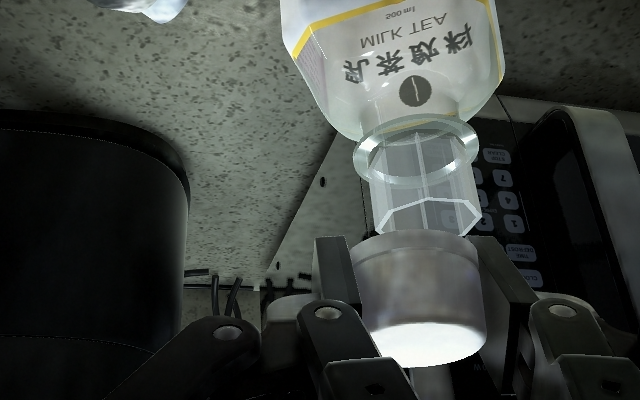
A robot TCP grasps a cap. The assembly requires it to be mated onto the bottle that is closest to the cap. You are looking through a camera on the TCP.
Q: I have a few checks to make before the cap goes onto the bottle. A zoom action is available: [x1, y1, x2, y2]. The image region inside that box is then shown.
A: [290, 120, 550, 380]
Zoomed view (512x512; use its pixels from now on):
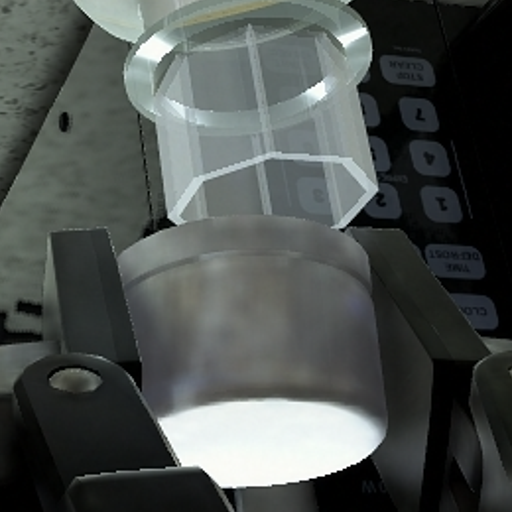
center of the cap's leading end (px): (235, 272)
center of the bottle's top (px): (272, 204)
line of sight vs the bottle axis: 63 degrees
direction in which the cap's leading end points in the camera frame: [-0.02, -0.87, 0.50]
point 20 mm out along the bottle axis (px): (298, 351)
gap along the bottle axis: 10.3 mm
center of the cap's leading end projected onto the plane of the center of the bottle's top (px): (223, 197)
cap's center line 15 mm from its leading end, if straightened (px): (253, 390)
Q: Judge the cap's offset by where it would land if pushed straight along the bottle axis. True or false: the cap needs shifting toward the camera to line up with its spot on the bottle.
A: False
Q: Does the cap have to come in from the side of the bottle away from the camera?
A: No
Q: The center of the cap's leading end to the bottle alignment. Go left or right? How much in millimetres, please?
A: 5.8 mm right
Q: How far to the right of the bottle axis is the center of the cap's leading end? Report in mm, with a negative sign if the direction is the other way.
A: -5.8
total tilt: 3 degrees
